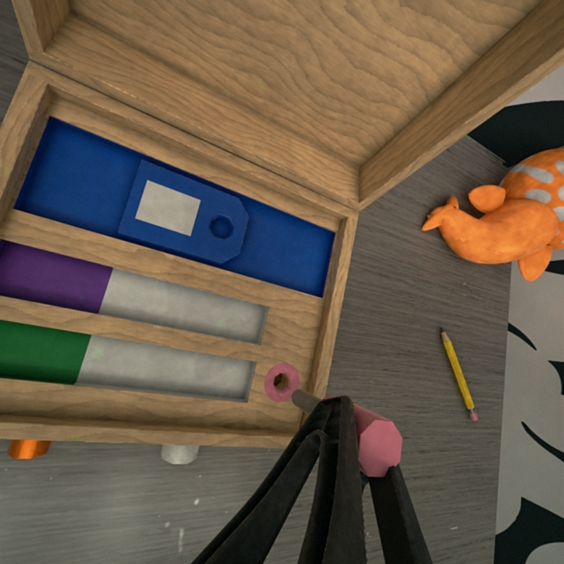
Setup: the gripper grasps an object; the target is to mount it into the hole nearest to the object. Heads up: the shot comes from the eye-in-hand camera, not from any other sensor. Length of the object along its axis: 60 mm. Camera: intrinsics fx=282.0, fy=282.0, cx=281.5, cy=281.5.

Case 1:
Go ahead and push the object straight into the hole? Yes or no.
No. Tilt the object's tail end 4.0° right and 4.0° toward the bottom of the picture, pivoting on its leading end. Shift the object 5 mm right and 1 mm toward the bottom of the picture. Then push it straight in.
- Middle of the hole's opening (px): x=282, y=382
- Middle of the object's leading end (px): x=296, y=395
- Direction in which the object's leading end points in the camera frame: [-0.35, 0.13, 0.93]
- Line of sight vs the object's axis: 27.2°
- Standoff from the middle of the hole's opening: 26 mm
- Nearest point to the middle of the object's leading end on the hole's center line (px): x=304, y=396
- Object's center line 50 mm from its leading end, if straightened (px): x=369, y=444
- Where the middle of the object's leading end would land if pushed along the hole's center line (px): x=274, y=381
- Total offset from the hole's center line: 5 mm
